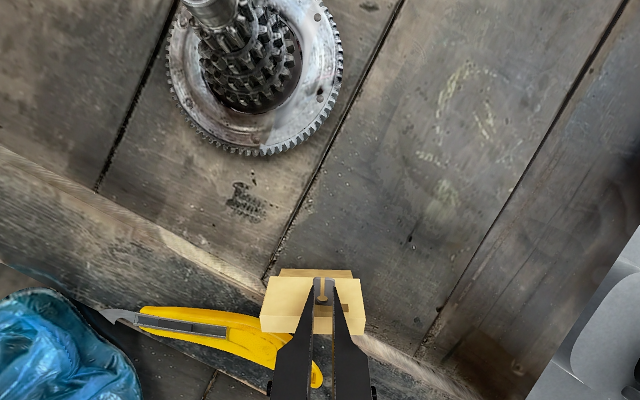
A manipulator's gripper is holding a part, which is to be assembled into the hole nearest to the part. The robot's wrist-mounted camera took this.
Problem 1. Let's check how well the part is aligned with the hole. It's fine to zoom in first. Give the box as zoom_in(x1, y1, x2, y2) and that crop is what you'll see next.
zoom_in(260, 250, 360, 350)
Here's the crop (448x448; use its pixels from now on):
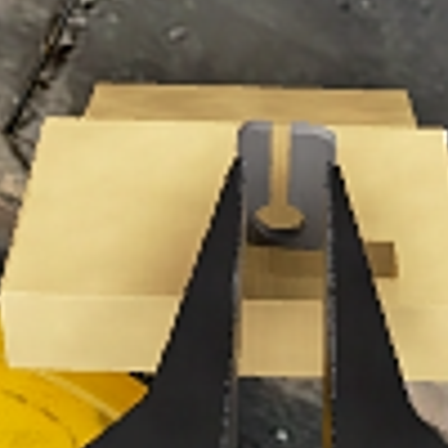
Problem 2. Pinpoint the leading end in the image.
[285, 244]
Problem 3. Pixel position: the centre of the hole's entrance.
[332, 258]
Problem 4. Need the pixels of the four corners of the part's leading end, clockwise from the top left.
[240, 235], [330, 242], [330, 253], [238, 246]
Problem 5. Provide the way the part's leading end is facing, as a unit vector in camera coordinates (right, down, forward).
[0.00, 0.88, 0.48]
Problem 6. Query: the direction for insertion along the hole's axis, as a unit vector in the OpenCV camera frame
[-0.02, 0.88, 0.48]
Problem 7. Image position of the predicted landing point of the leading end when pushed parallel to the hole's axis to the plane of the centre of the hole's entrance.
[284, 251]
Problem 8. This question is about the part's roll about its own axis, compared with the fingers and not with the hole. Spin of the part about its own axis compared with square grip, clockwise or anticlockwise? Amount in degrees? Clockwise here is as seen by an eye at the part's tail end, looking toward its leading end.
3° clockwise
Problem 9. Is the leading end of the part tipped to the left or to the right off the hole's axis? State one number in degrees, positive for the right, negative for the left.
1
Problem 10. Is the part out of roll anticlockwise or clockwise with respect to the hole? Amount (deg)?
4° clockwise
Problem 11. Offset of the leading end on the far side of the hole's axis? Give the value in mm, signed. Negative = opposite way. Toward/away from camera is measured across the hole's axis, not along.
0.4
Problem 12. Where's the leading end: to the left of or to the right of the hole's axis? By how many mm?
5.6 mm left
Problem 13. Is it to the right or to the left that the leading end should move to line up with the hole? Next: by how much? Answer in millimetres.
5.6 mm right
